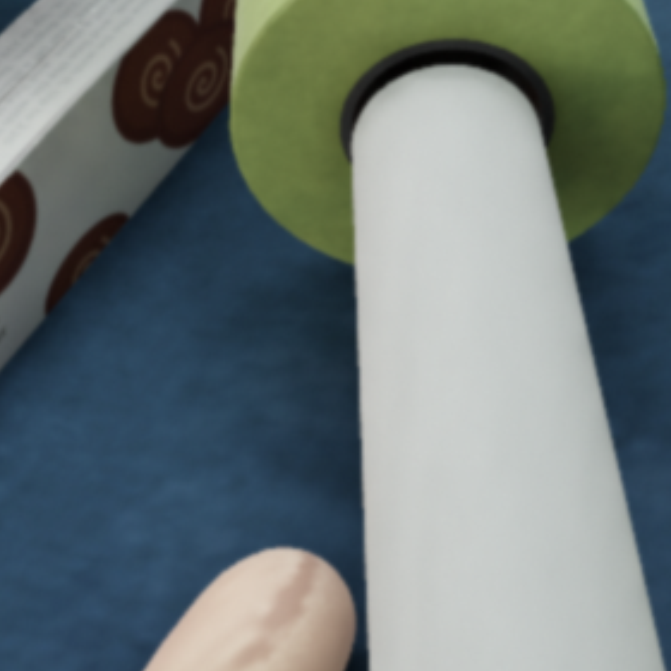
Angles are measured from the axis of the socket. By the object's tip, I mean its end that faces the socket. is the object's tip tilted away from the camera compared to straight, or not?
yes

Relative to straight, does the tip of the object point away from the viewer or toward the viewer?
away

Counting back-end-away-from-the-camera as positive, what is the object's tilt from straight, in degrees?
-6 degrees
